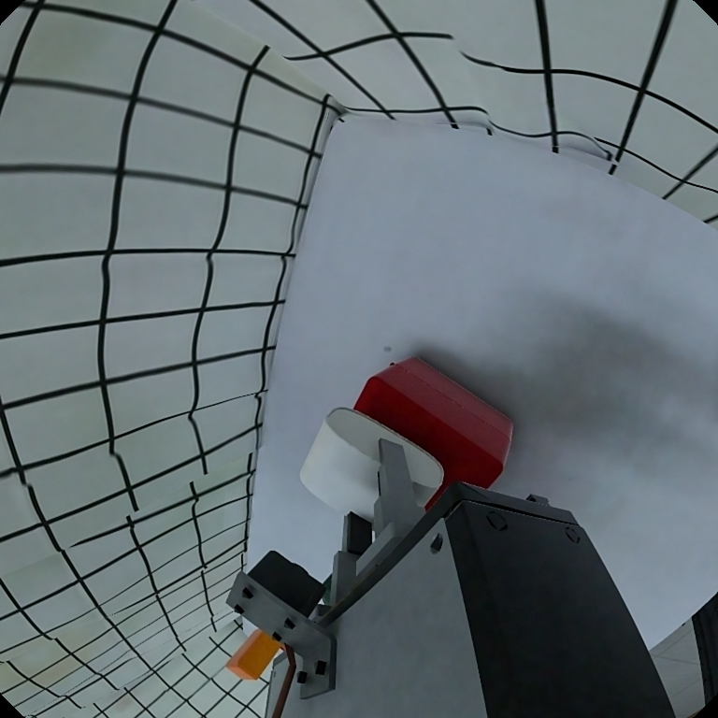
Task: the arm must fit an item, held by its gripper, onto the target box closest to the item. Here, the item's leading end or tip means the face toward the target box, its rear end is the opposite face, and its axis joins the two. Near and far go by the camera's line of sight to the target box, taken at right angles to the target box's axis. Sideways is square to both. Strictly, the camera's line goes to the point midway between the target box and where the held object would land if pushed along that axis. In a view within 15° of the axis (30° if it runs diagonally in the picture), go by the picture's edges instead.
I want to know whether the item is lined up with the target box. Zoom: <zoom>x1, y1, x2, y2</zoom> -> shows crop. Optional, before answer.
<zoom>220, 260, 600, 640</zoom>
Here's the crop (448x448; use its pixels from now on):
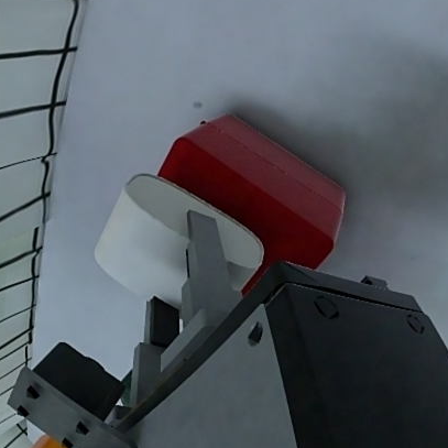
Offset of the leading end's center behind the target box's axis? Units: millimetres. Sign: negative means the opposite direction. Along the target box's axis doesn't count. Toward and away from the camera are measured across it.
-19.3
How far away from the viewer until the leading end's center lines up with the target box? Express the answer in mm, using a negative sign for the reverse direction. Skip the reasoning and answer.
19.3
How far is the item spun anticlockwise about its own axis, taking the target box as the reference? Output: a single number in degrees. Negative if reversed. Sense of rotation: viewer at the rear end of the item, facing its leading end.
0
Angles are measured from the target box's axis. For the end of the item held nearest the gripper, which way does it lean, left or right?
right
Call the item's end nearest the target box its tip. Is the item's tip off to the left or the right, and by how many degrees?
The left, 9°
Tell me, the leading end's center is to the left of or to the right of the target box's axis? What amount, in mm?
17.2 mm left
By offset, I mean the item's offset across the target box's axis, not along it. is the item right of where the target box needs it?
no
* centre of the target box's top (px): (209, 256)
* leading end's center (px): (187, 233)
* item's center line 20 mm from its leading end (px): (175, 254)
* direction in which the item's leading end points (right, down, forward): [0.32, -0.22, 0.92]
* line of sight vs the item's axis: 33°
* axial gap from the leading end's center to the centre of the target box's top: 22.5 mm
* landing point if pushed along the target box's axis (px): (205, 216)
